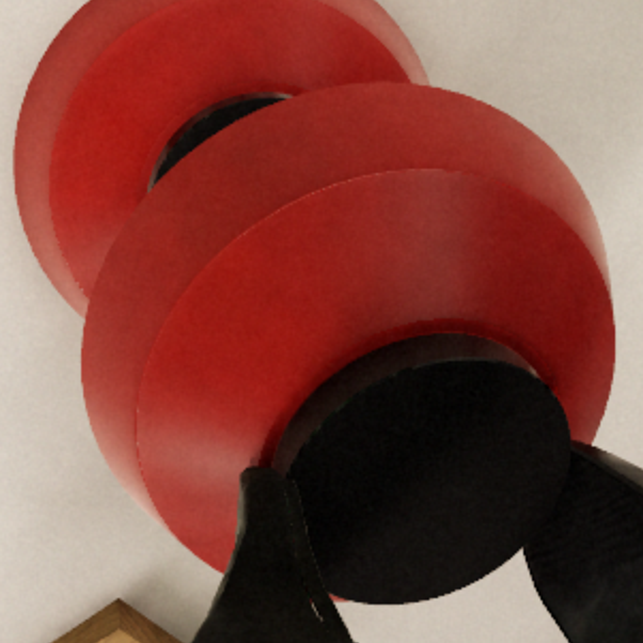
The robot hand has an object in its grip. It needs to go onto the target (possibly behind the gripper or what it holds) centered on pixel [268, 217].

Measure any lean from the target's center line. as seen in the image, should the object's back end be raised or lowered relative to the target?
it should be raised.
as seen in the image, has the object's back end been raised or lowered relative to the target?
it's been lowered.
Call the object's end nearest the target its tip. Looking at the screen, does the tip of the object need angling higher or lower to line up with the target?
Lower
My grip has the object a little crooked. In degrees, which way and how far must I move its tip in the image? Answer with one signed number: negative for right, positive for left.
2.0°
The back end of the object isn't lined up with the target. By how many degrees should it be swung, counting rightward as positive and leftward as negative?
+2.0°
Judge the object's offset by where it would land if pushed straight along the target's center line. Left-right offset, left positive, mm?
-16.9 mm
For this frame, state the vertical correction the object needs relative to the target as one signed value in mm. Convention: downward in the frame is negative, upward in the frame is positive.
+24.2 mm
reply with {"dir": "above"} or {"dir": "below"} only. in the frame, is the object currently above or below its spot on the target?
{"dir": "below"}
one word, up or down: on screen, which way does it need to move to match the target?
up
